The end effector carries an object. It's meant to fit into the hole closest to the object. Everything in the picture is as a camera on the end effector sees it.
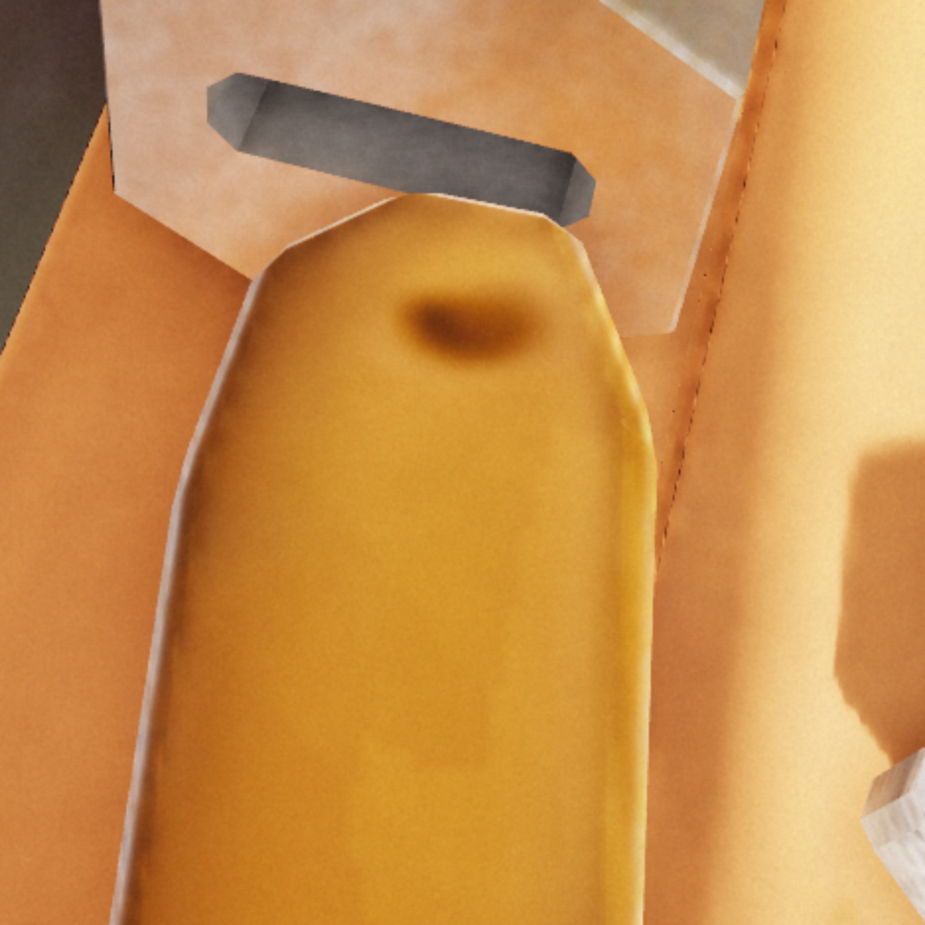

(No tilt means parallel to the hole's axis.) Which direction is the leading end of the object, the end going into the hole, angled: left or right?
left
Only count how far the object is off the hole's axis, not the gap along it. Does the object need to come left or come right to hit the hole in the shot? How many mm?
Left, 4.8 mm
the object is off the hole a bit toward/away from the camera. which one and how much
toward, 4.0 mm
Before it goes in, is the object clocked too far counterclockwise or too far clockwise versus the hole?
counterclockwise
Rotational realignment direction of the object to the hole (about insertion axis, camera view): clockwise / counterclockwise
clockwise
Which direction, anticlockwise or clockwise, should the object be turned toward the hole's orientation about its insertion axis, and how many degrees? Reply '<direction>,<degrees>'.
clockwise,9
